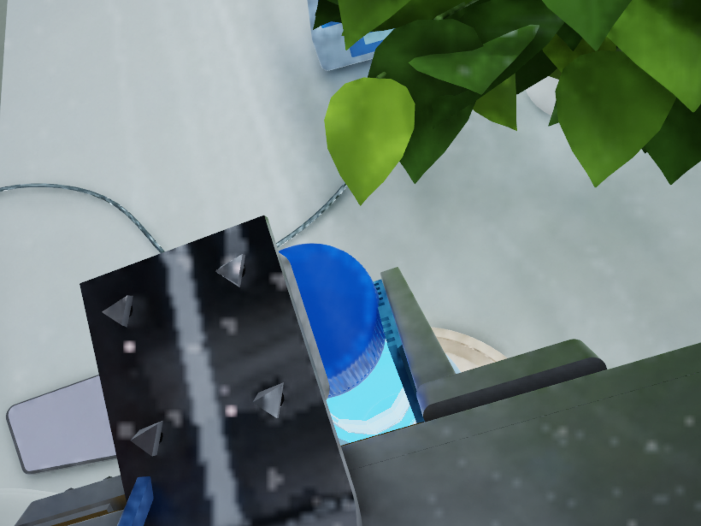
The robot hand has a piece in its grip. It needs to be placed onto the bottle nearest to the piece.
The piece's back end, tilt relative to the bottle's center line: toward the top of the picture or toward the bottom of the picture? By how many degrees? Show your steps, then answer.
Leading end at (319, 331)
10 mm back along its center line: (311, 319)
If it were straight, that would be at (310, 320)
The difference has a component of 0.2 px toward the top of the picture
At about 3.3 px/mm, that's 0.2 / 3.3 = 0.1 mm
Its back end leans asin(0.1 / 10) = 1° that way, so its leading end points toward the bottom of the picture
=> 1° up
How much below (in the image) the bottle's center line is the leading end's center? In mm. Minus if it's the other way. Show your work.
Leading end at (319, 331), bottle at (354, 367)
Gap along the axis ≈ 20.9 mm
Pushed straight on, it lands at (334, 351)
Its miss has a component of 18.7 px toward the top of the picture
Scale that way ≈ 3.01 px/mm
Offset = 18.7 / 3.01 = 6.2 mm
=> -6.2
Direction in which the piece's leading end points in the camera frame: [0.30, 0.50, 0.81]
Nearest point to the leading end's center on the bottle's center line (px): (340, 349)
